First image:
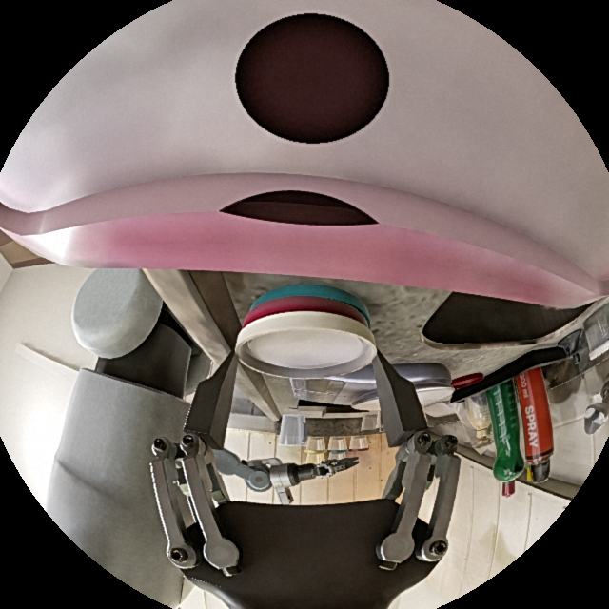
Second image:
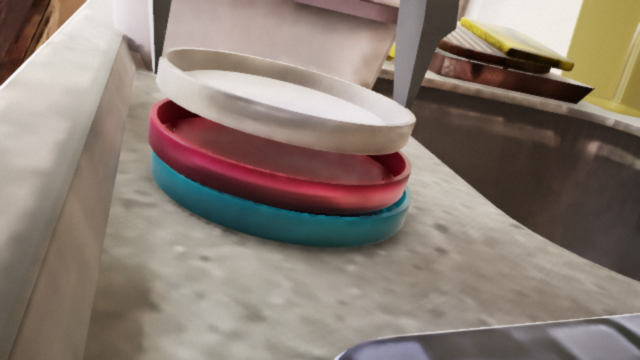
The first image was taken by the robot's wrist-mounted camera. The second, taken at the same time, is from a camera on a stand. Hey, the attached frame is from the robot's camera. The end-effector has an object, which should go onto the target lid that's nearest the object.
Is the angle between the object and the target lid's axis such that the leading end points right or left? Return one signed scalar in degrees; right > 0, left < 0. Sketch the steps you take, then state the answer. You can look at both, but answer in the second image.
Leading end at (284, 110)
10 mm back along its center line: (291, 79)
If it were straight, that would be at (291, 79)
The difference has a component of 0.7 px right
At about 3.2 px/mm, that's 0.7 / 3.2 = 0.2 mm
Its tail end leans asin(0.2 / 10) = 1° that way, so its leading end points left
Answer: -1
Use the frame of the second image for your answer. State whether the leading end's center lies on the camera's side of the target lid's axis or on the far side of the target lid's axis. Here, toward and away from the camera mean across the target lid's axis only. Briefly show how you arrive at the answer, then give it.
The second image: leading end at (284, 110), target lid at (284, 133)
The first image: leading end at (306, 346), target lid at (305, 343)
Let g be the gap along the axis, d the offset away from the second image's camera, and s the offset to the right in the second image
s ≈ -1.7 mm
In the second image it looks 7.1 mm out along the axis: 0.97 g + 0.26 d = 7.1
In the first image it looks 1.9 mm out along the axis: 0.92 g - 0.38 d + 0.11 s = 1.9
Solving: g = 5.3 mm, d = 7.4 mm
Answer: far side
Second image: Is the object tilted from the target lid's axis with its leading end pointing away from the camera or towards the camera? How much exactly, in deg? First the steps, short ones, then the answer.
Leading end at (284, 110)
10 mm back along its center line: (291, 79)
If it were straight, that would be at (291, 79)
The difference has a component of 0.1 px away from the camera
At about 0.56 px/mm, that's 0.1 / 0.56 = 0.2 mm
Its tail end leans asin(0.2 / 10) = 1° that way, so its leading end points towards the camera
Answer: towards, 1°
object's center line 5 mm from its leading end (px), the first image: (306, 354)
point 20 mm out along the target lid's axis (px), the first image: (304, 373)
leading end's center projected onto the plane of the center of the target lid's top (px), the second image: (280, 126)
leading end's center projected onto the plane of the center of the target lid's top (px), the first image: (306, 338)
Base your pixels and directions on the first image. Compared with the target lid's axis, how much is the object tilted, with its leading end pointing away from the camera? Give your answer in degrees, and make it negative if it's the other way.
1
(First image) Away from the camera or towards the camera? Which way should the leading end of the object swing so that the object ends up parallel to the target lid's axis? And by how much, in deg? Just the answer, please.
towards, 1°
